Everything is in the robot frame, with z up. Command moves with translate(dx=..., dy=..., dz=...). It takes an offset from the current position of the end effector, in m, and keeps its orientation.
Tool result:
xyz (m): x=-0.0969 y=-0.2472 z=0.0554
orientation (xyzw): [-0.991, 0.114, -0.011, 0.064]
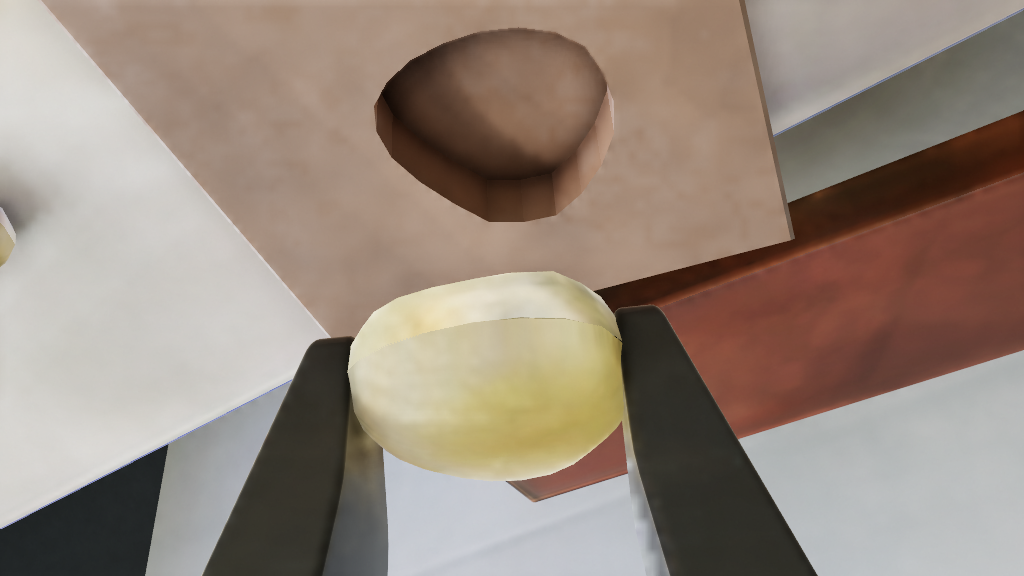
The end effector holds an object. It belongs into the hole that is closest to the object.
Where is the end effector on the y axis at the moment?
-0.2472
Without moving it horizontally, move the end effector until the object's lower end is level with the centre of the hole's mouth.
translate(dx=0.0000, dy=0.0000, dz=-0.0309)
